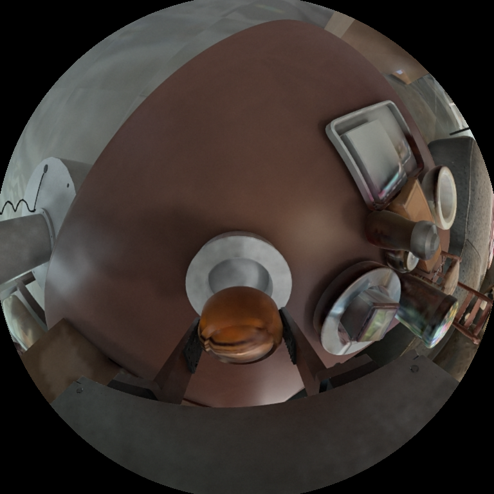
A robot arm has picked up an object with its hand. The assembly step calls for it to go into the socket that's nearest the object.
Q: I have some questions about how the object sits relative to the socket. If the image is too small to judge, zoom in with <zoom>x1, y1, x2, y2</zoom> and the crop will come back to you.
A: <zoom>190, 240, 330, 380</zoom>
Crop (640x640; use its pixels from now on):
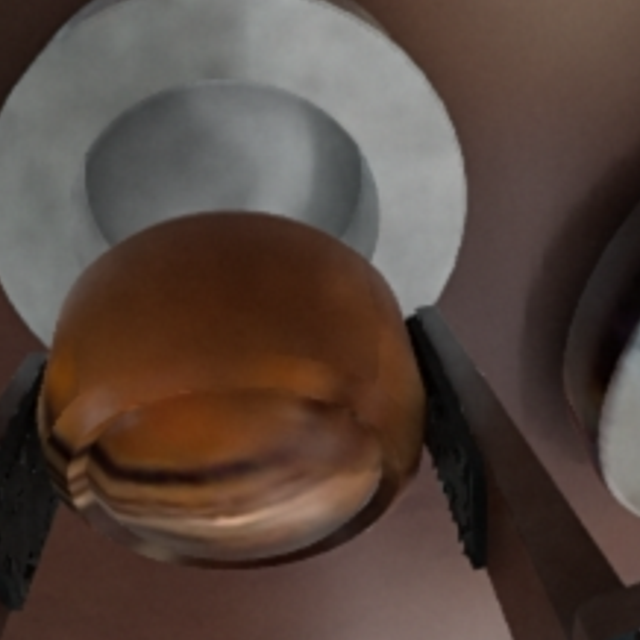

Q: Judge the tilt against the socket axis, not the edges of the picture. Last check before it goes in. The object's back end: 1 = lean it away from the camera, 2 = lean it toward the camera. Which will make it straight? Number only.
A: 2

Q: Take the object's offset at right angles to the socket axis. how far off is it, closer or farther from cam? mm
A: farther, 7.7 mm

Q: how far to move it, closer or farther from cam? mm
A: closer, 7.7 mm

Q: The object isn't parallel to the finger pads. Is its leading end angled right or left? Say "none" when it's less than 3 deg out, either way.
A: none

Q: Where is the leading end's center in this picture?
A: (230, 335)

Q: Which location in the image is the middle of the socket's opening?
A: (224, 229)

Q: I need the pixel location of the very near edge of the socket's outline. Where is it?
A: (220, 79)

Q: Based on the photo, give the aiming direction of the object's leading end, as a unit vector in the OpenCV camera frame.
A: [-0.05, -0.38, 0.92]

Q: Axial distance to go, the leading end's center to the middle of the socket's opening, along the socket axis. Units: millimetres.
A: 31.7 mm

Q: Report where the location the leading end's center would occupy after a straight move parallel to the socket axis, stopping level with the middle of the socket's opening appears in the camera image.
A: (227, 257)

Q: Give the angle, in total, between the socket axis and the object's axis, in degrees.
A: 9
